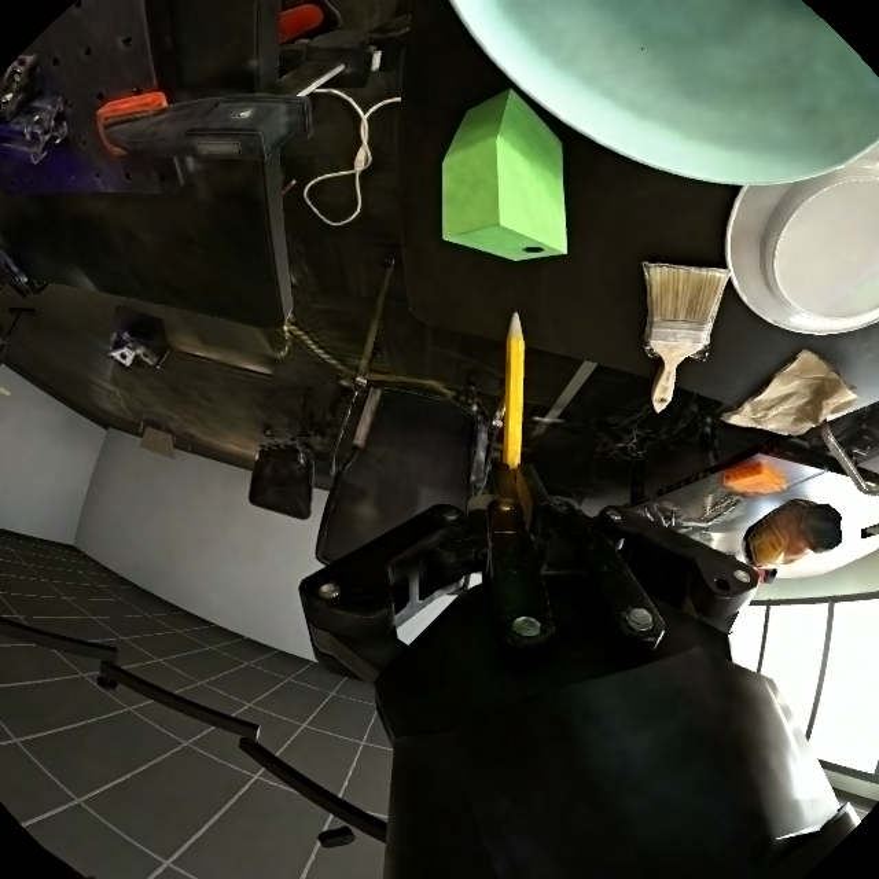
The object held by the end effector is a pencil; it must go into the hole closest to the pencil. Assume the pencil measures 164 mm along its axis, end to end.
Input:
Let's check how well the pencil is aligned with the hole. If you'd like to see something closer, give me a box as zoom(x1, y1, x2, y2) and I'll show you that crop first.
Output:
zoom(430, 220, 580, 370)
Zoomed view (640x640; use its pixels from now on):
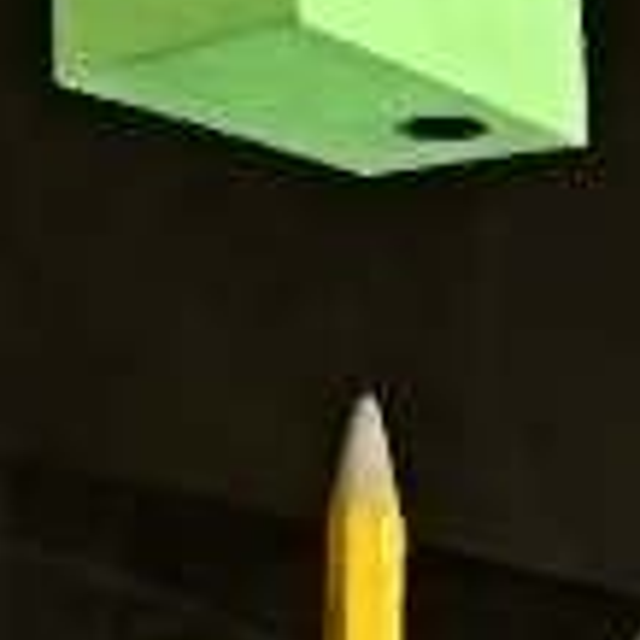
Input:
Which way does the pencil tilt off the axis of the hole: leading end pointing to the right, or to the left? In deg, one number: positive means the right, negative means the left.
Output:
0
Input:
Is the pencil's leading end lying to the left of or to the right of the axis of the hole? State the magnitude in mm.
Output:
Left, 8.0 mm
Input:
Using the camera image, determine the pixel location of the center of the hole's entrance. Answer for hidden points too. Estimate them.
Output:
[441, 128]
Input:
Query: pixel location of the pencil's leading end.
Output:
[366, 374]
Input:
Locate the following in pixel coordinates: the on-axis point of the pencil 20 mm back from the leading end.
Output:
[364, 568]
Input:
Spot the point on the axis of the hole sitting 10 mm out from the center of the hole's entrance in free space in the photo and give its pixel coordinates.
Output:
[443, 221]
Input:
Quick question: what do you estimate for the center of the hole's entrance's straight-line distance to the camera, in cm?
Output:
17.8 cm
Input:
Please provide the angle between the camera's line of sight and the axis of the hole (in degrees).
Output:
75°
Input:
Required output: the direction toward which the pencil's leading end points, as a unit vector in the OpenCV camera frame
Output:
[0.02, -0.99, -0.12]
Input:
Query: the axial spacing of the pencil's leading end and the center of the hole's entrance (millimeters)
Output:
26.1 mm
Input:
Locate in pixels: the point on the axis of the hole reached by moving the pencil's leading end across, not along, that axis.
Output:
[445, 376]
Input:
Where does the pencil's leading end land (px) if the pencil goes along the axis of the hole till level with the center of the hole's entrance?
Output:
[362, 127]
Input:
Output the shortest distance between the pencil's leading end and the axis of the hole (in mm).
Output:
8.0 mm
